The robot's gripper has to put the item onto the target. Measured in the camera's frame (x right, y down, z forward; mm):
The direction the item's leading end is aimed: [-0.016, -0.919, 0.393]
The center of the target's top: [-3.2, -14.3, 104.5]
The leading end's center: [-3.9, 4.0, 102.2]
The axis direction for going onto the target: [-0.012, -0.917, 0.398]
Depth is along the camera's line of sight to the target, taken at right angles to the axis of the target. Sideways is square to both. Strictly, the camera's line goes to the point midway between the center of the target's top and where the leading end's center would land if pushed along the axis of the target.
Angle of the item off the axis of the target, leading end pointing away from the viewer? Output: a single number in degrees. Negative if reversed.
-0.3
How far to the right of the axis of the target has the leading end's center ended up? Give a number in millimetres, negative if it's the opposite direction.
-0.7
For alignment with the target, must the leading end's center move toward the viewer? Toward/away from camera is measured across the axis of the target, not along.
Yes
